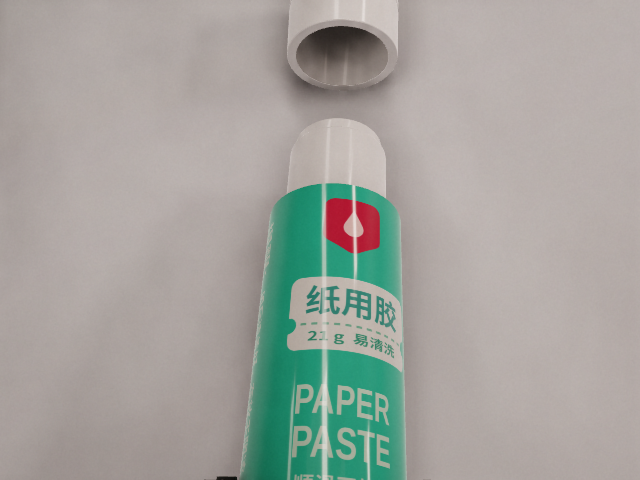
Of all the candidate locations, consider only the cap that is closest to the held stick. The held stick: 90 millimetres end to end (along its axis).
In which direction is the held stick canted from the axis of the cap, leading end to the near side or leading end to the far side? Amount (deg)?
11° to the far side
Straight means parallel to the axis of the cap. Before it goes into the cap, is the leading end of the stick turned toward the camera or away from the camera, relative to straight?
away
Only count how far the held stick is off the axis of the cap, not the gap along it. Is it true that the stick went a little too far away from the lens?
No
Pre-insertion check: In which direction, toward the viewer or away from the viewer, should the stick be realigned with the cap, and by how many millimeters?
Away from the viewer, 3.2 mm
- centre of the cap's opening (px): (342, 58)
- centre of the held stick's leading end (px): (338, 147)
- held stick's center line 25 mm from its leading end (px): (333, 249)
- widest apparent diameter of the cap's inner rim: 92 px
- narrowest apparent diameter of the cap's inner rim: 59 px
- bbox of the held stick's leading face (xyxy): [296, 117, 381, 174]
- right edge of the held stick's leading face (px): (381, 149)
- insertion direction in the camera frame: [0.04, -0.93, 0.37]
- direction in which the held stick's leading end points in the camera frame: [0.05, -0.83, 0.55]
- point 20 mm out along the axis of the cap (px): (339, 134)
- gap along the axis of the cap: 25.3 mm
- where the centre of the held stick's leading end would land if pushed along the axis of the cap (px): (341, 48)
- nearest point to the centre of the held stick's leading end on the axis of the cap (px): (338, 155)
